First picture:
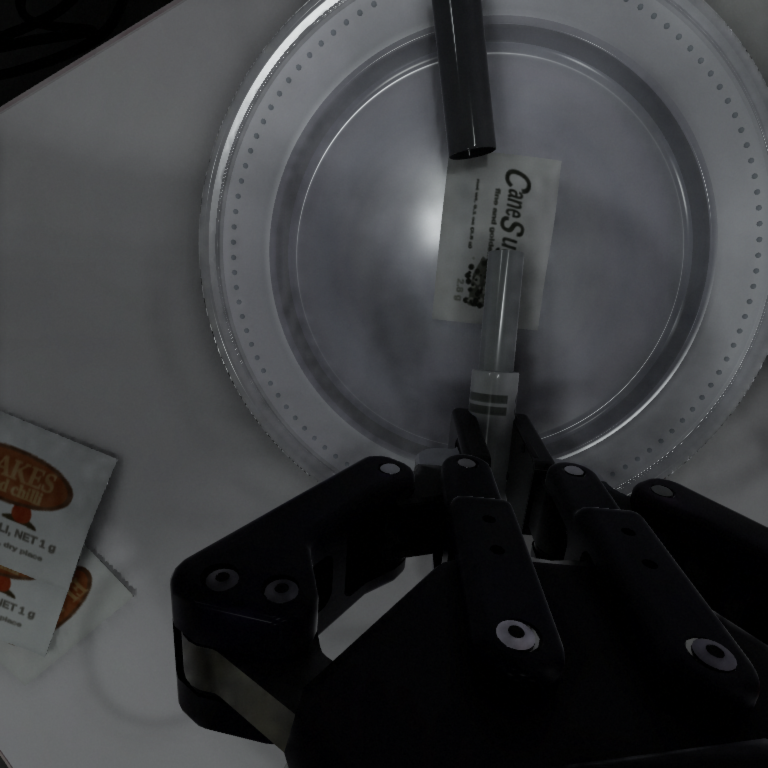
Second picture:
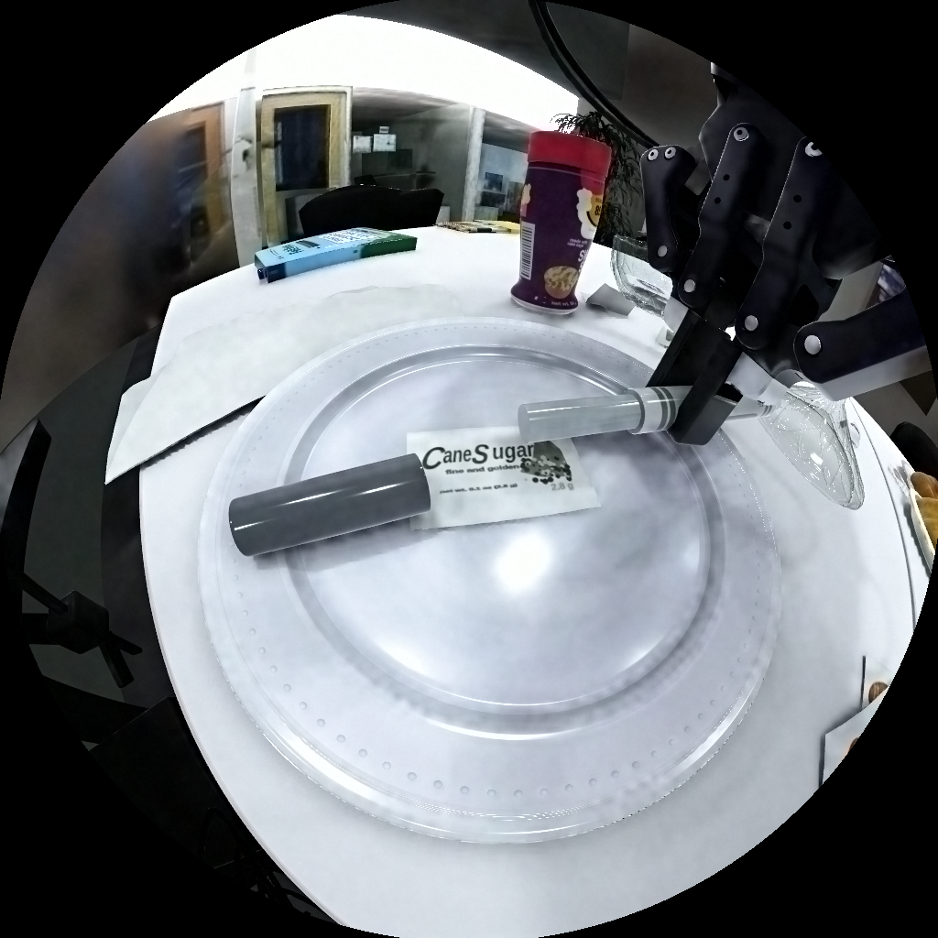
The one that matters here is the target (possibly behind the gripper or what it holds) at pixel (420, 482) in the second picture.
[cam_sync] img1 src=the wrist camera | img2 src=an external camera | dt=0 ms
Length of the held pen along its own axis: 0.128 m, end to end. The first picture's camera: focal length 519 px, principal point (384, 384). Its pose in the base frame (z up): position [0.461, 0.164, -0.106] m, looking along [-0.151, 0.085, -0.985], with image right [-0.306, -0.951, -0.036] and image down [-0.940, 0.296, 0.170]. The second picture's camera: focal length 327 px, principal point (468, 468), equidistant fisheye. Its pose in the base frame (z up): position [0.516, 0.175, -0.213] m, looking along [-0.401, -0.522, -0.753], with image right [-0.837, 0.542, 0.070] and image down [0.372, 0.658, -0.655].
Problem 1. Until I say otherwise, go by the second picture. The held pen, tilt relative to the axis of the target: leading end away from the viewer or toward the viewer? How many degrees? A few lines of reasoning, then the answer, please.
Leading end at (523, 424)
50 mm back along its center line: (663, 408)
If it were straight, that would be at (638, 402)
The difference has a component of 25.9 px toward the viewer
At about 2.21 px/mm, that's 25.9 / 2.21 = 11.7 mm
Its rear end leans asin(11.7 / 50) = 14° that way, so its leading end points away from the viewer
So: 14° away
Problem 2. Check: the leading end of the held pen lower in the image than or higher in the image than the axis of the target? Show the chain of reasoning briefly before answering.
Leading end at (523, 424), target at (420, 482)
Gap along the axis ≈ 30.9 mm
Pushed straight in, it lands at (413, 447)
Its miss has a component of 35.9 px toward the top of the picture
Scale that way ≈ 4.18 px/mm
Offset = 35.9 / 4.18 = 8.6 mm
So: Higher
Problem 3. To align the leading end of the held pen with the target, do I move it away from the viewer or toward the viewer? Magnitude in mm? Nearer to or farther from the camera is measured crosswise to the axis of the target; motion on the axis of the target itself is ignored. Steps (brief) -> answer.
The second picture: leading end at (523, 424), target at (420, 482)
The first picture: leading end at (506, 253), target at (472, 153)
Let g be the gap along the axis, d the offset away from the second picture's camera, and s the offset downward in the second picture
s ≈ -8.6 mm
In the second picture it looks 30.6 mm out along the axis: 0.98 g - 0.19 d - 0.01 s = 30.6
In the first picture it looks 6.9 mm across the axis (right is positive): 0.53 d - 0.85 s = 6.9
Solving: g = 31.0 mm, d = -0.8 mm
So: 0.8 mm away
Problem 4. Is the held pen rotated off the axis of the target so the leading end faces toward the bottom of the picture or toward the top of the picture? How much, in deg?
5° up
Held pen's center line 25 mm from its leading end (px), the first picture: (498, 335)
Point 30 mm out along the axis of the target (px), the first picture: (482, 253)
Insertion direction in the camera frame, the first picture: [-0.15, -0.97, -0.21]
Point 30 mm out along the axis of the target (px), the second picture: (526, 455)
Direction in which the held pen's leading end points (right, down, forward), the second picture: [-0.98, 0.15, -0.12]
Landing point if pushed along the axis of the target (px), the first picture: (495, 145)
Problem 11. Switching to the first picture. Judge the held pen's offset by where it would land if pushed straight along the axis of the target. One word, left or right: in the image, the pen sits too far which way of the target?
right
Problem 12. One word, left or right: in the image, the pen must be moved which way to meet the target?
left
